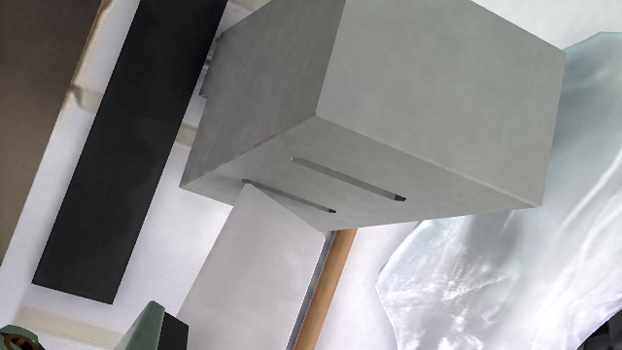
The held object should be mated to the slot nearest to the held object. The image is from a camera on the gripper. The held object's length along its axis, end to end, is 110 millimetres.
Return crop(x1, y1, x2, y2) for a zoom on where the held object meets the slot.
crop(120, 60, 410, 350)
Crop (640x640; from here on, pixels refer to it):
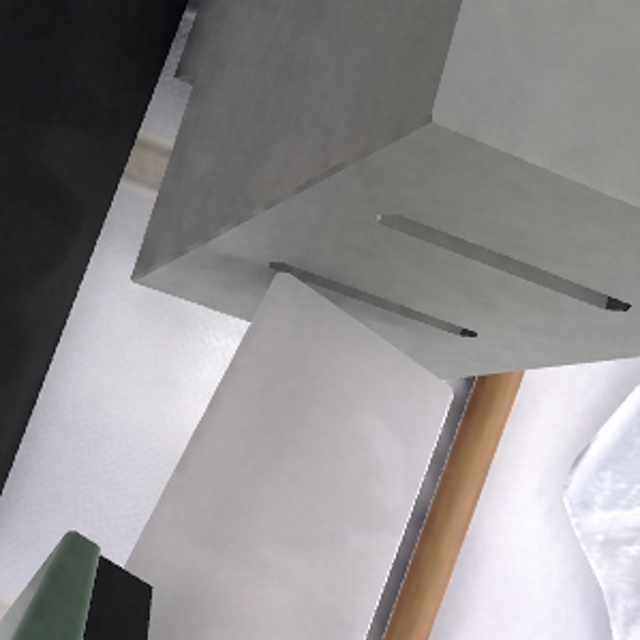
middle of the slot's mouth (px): (375, 300)
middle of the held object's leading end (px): (367, 335)
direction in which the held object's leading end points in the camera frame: [0.29, -0.68, 0.67]
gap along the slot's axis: 5 mm
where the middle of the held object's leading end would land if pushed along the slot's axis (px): (375, 304)

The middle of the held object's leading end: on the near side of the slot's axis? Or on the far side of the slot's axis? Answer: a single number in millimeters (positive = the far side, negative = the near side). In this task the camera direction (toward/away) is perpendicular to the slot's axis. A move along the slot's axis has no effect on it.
3

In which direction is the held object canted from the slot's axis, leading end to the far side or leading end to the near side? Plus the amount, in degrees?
far side, 28°
